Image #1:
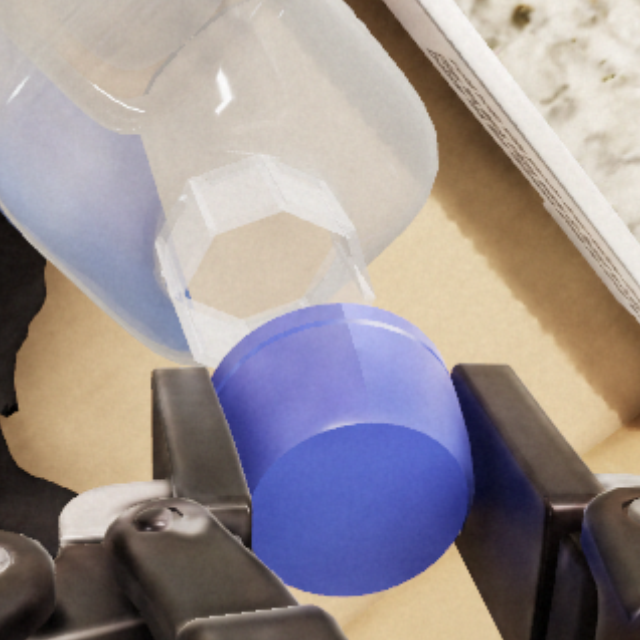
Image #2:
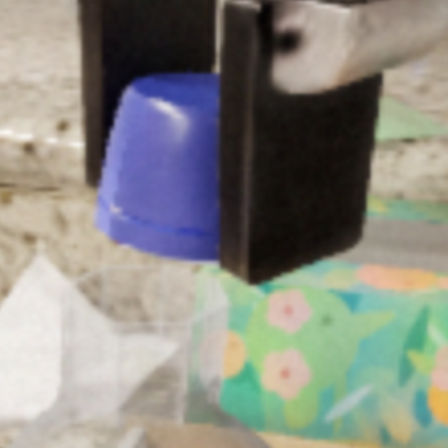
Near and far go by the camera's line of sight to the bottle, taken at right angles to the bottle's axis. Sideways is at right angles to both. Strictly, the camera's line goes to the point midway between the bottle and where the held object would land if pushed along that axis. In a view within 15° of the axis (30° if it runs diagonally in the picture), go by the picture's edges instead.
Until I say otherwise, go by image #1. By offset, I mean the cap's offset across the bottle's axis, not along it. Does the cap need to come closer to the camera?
Yes.

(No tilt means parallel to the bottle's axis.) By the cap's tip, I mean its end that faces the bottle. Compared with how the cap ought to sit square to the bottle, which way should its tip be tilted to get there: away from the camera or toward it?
Away from the camera

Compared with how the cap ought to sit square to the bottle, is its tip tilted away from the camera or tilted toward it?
Toward it

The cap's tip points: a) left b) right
b
